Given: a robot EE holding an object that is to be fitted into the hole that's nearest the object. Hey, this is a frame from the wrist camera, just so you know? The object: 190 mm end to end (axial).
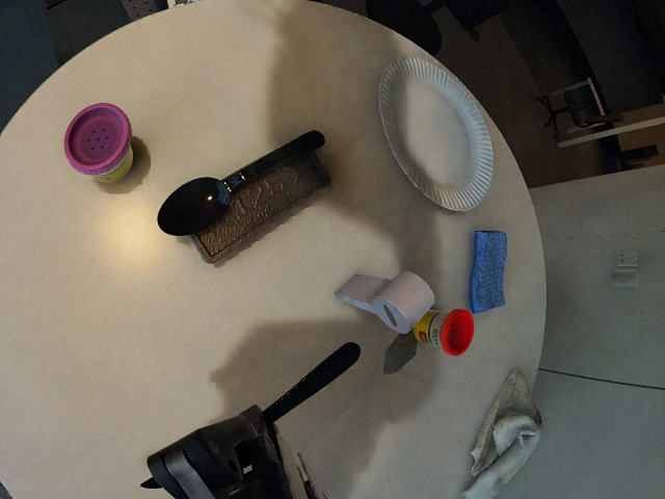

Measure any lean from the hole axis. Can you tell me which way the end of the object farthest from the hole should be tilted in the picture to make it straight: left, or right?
Right
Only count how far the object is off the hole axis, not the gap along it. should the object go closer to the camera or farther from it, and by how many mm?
farther from the camera, 3.4 mm
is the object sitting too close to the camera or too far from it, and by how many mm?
too close to the camera, 3.4 mm
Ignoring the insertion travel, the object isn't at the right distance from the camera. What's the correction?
Move it farther from the camera.
